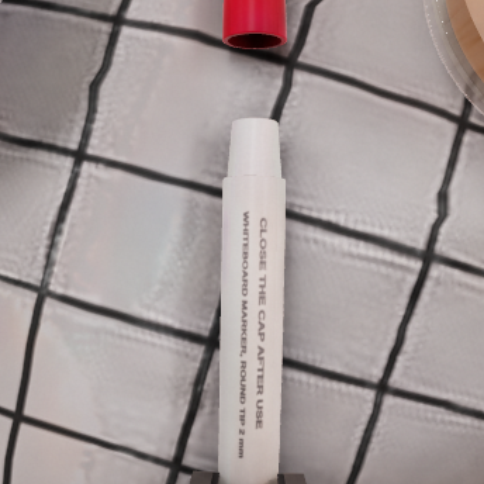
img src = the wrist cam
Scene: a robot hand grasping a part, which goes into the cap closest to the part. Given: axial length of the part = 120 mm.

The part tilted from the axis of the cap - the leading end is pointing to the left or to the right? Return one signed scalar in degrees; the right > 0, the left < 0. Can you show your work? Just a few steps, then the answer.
Leading end at [255, 122]
50 mm back along its center line: [251, 330]
If it were straight, that would be at [254, 327]
The difference has a component of 3.0 px to the left
At about 4.13 px/mm, that's 3.0 / 4.13 = 0.7 mm
Its back end leans asin(0.7 / 50) = 1° that way, so its leading end points to the right
So: 1
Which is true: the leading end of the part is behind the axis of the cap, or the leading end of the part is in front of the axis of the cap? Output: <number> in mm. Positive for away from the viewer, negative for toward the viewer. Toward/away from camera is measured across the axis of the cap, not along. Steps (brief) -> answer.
Leading end at [255, 122], cap at [254, 41]
Gap along the axis ≈ 21.2 mm
Pushed straight in, it lands at [254, 38]
Its miss has a component of 2.6 px toward the viewer
Scale that way ≈ 1.1 px/mm
Offset = 2.6 / 1.1 = 2.4 mm
So: -2.4
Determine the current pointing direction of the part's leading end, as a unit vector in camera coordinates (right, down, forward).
[0.02, -1.00, -0.08]
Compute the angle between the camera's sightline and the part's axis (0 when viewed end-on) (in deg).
77
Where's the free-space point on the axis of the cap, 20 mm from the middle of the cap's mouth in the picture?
[255, 118]
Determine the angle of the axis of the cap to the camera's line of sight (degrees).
74
